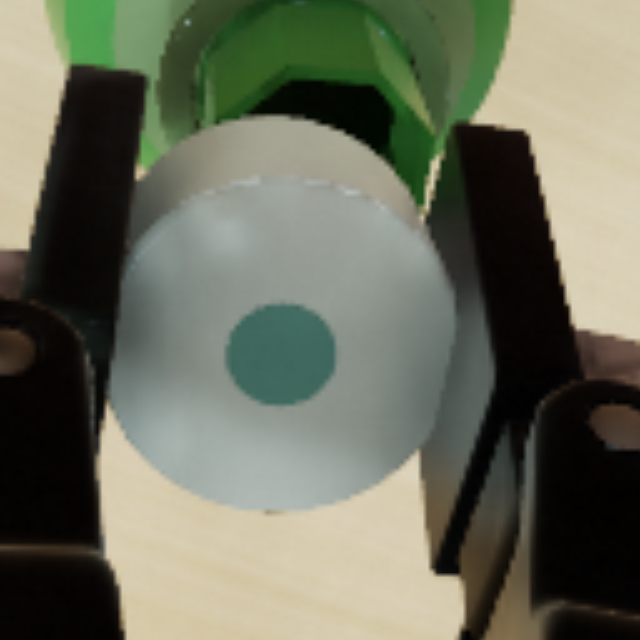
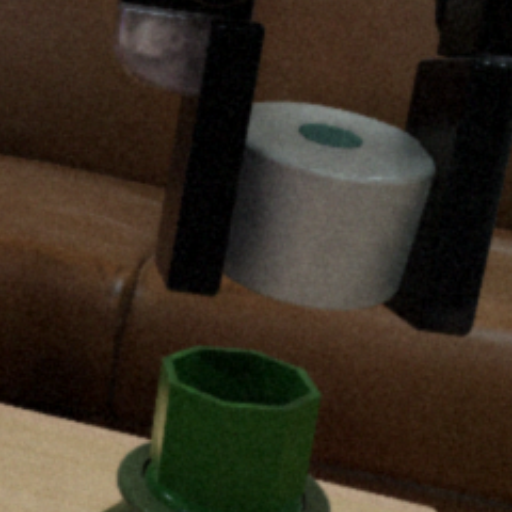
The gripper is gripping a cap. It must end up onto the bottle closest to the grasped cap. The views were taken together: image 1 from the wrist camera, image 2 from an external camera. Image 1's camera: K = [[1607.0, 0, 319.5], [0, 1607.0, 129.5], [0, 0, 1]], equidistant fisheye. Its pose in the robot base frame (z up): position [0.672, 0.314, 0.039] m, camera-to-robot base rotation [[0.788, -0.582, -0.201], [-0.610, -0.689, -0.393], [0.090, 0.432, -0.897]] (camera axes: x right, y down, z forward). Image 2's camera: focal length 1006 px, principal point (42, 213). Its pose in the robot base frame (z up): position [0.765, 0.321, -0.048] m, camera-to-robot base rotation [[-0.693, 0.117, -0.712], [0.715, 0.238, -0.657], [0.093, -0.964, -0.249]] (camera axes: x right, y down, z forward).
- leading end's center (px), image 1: (268, 269)
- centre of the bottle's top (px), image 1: (320, 170)
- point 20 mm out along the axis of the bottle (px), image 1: (340, 268)
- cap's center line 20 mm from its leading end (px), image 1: (280, 352)
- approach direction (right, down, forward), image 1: [-0.09, -0.43, 0.90]
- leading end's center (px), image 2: (296, 261)
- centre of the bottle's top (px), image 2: (239, 375)
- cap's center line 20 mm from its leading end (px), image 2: (329, 139)
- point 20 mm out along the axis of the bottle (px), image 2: (258, 252)
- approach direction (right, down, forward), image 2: [-0.09, 0.96, 0.25]
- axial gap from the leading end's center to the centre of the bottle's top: 19 mm
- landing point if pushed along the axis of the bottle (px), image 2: (278, 375)
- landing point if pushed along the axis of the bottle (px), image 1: (257, 177)
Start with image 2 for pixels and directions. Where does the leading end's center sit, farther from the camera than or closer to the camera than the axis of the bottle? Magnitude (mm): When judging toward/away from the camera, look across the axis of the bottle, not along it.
farther, 3 mm
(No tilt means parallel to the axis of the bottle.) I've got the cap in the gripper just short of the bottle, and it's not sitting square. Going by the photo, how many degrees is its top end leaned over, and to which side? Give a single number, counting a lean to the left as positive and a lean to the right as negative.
-4.7°
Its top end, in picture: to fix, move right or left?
left
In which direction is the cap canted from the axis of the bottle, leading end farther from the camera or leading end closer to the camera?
farther
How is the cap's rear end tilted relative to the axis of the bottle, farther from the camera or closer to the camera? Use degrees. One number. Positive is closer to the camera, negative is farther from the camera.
+10.0
